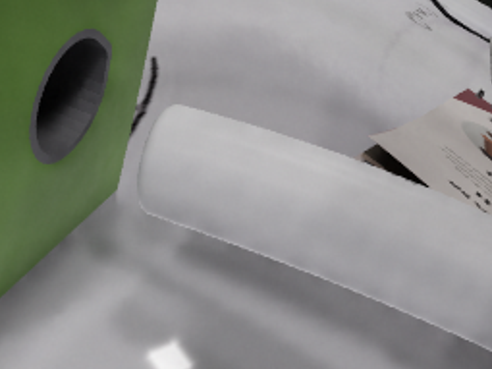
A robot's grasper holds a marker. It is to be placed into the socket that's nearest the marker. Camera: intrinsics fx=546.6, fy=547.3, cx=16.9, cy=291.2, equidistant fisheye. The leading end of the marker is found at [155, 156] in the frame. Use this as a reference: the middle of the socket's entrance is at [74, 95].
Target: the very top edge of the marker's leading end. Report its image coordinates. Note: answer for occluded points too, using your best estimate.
[170, 103]
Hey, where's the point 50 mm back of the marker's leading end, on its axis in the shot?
[475, 275]
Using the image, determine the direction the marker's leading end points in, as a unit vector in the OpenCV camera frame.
[-0.83, -0.36, 0.44]
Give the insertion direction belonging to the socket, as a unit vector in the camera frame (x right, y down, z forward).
[-0.80, -0.48, 0.36]
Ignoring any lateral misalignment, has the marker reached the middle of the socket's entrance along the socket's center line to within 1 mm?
No
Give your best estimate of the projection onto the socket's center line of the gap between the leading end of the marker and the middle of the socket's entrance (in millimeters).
11.5 mm
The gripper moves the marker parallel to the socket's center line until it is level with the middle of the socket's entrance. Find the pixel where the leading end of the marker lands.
[90, 127]
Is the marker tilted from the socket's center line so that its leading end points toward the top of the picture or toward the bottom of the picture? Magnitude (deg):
Down, 8°
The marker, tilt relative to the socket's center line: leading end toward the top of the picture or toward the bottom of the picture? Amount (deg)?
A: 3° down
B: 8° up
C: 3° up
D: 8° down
D
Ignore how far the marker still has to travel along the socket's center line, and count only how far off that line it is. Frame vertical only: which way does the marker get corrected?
Toward the top
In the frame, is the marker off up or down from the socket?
down
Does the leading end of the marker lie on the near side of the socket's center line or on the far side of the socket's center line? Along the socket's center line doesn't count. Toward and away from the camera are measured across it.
Far side
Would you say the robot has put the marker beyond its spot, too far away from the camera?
Yes
